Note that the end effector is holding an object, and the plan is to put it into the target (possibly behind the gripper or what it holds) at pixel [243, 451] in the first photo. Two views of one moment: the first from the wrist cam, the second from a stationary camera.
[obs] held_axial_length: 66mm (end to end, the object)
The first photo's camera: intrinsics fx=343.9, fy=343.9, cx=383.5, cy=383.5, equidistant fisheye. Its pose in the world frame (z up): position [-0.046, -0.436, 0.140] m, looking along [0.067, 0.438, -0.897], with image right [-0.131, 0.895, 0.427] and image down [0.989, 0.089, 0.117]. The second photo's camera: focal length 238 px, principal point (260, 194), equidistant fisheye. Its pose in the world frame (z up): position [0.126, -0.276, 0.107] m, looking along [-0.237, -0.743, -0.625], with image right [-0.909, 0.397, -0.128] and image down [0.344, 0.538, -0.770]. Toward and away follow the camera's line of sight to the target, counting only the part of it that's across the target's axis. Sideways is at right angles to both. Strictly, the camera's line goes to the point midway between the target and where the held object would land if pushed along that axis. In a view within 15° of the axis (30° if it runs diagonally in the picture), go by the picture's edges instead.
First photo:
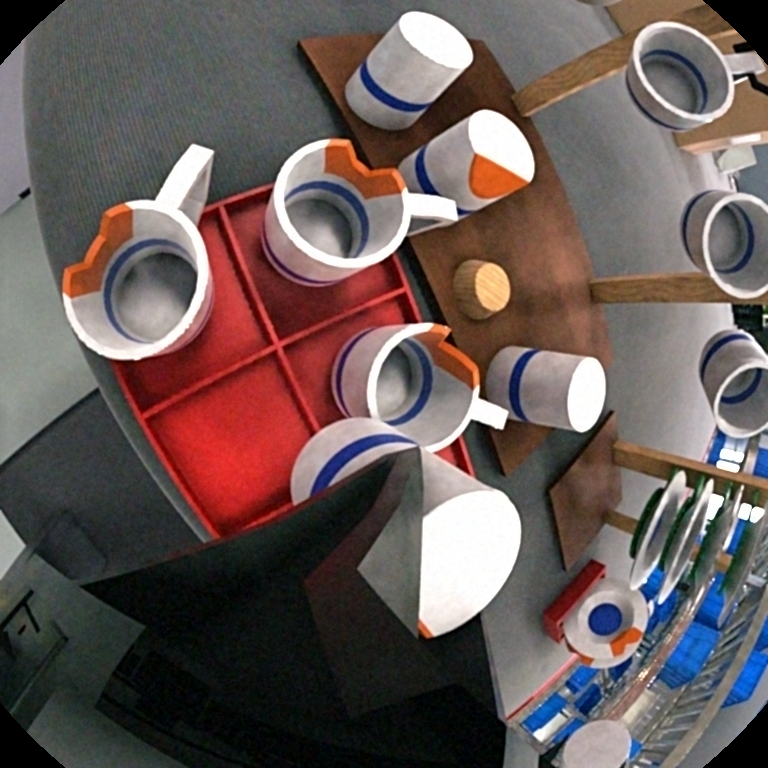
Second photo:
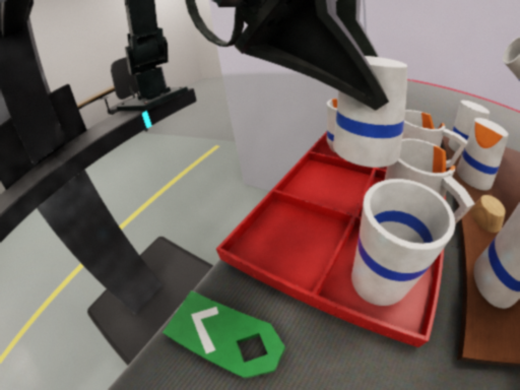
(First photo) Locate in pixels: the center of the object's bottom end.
(355, 481)
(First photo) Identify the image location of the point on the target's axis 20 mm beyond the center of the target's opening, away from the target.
(246, 464)
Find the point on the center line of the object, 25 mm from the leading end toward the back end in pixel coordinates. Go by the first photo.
(383, 507)
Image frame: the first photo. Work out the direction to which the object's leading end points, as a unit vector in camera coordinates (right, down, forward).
[-0.44, -0.11, 0.89]
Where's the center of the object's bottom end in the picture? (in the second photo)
(366, 148)
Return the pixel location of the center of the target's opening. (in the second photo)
(328, 177)
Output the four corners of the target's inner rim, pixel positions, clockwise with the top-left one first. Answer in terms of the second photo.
(309, 152), (373, 168), (353, 214), (275, 189)
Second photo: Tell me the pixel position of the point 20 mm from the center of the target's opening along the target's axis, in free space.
(328, 160)
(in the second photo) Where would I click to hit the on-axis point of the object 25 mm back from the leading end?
(370, 117)
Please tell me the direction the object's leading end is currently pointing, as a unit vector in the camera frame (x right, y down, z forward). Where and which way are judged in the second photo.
[0.12, 0.77, 0.63]
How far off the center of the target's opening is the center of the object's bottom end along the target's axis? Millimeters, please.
50 mm
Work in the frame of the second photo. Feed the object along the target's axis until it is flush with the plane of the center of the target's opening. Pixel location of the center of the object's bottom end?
(359, 199)
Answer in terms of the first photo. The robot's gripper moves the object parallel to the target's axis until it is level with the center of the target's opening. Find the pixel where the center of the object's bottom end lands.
(321, 445)
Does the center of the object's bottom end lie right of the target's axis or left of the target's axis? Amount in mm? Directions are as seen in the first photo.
right, 37 mm
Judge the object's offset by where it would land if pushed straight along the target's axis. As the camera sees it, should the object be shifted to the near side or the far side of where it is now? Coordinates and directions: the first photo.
the near side
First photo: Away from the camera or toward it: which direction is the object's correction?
Toward the camera.
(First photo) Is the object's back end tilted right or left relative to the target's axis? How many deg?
right, 1 degree
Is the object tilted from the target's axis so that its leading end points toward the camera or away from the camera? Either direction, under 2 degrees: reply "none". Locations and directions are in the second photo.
none
